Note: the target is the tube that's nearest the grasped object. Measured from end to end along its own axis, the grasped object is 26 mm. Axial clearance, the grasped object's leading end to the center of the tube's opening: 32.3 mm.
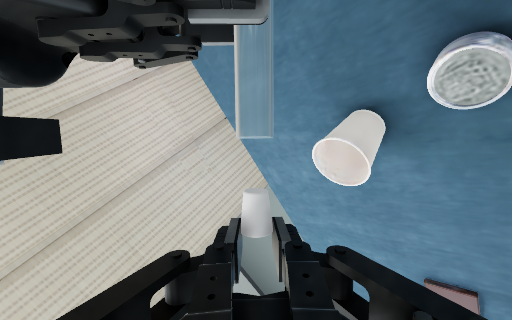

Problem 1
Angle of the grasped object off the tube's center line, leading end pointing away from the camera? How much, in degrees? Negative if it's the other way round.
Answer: 0.9
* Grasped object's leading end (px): [255, 190]
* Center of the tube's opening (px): [254, 138]
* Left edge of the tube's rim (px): [238, 138]
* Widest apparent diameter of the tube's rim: 33 px
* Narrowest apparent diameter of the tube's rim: 1 px
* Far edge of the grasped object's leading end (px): [255, 187]
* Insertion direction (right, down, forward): [-0.01, -0.99, -0.12]
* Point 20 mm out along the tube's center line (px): [255, 173]
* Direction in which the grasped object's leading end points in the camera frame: [-0.02, -0.99, -0.10]
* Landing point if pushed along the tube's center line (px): [255, 137]
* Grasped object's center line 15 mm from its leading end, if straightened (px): [256, 213]
